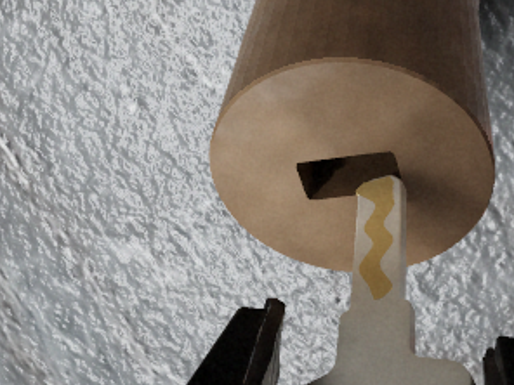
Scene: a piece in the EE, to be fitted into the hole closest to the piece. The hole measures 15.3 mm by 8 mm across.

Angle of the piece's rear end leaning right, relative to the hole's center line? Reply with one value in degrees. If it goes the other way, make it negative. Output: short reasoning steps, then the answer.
Leading end at [381, 182]
30 mm back along its center line: [373, 364]
If it were straight, that would be at [371, 364]
The difference has a component of 1.9 px right
At about 8.48 px/mm, that's 1.9 / 8.48 = 0.2 mm
Its rear end leans asin(0.2 / 30) = 0° that way
=> 0
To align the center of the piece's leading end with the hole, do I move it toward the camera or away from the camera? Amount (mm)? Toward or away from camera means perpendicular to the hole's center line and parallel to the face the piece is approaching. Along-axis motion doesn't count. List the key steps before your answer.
Leading end at [381, 182], hole at [349, 176]
Gap along the axis ≈ 0.9 mm
Pushed straight in, it lands at [381, 177]
Its miss has a component of 1.6 px toward the camera
Scale that way ≈ 4.87 px/mm
Offset = 1.6 / 4.87 = 0.3 mm
=> Away, 0.3 mm
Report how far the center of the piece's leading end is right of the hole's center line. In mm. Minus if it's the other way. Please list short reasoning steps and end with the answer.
Leading end at [381, 182], hole at [349, 176]
Gap along the axis ≈ 0.9 mm
Pushed straight in, it lands at [381, 177]
Its miss has a component of 31.9 px right
Scale that way ≈ 6.63 px/mm
Offset = 31.9 / 6.63 = 4.8 mm
=> 4.8
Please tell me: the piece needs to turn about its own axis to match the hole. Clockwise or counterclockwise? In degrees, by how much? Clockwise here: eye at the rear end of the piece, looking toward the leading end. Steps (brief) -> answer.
Across its leading end, its midline runs from [359, 187] to [402, 176]
Matched to the hole, that would run from [358, 185] to [404, 179]
So it's rolled about 10° counterclockwise
=> Clockwise, 10°
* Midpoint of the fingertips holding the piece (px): [380, 364]
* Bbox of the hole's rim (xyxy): [294, 150, 404, 200]
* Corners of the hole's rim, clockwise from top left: [294, 162], [393, 150], [404, 189], [308, 200]
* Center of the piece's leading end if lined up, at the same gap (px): [349, 180]
